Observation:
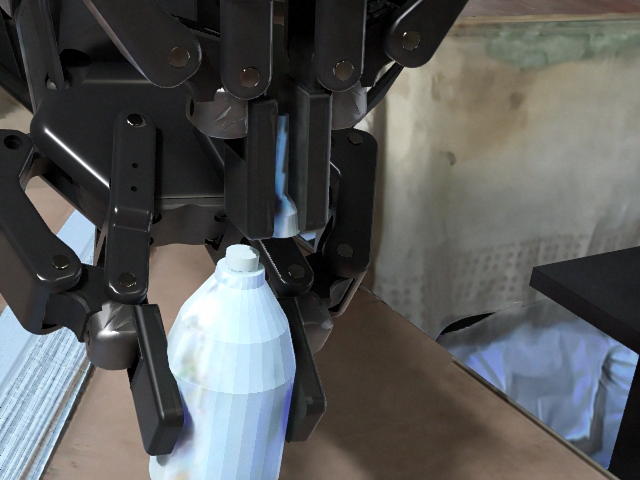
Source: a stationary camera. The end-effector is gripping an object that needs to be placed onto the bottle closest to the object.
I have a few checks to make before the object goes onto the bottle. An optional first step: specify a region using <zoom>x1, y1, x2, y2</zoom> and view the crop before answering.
<zoom>150, 50, 380, 280</zoom>
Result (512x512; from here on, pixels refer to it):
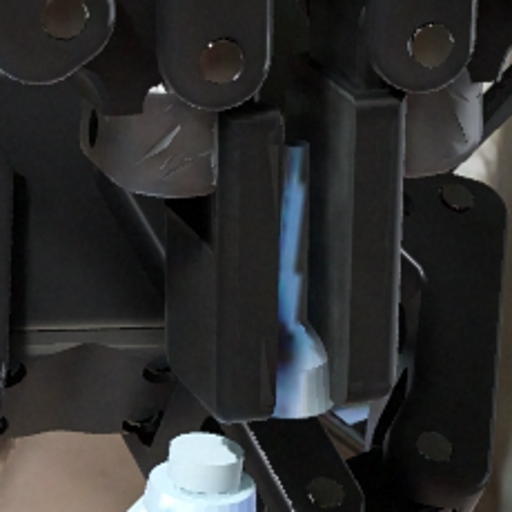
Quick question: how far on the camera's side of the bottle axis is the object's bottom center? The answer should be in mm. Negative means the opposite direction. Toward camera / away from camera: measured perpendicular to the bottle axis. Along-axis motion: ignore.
3.2
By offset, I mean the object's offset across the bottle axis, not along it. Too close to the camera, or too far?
Too close.
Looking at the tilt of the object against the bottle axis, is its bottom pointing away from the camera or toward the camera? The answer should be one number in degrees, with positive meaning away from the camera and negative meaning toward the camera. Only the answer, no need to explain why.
-2
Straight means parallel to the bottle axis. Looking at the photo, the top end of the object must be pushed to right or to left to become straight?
right
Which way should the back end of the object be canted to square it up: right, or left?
It should be canted right.
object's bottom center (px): (281, 396)
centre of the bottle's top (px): (207, 448)
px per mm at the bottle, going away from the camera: 3.5
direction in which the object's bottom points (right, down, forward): [-0.08, 0.92, 0.38]
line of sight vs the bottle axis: 65°
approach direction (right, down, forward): [-0.14, 0.90, 0.40]
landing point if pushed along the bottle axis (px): (271, 468)
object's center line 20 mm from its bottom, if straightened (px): (303, 240)
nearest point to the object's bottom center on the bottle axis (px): (216, 377)
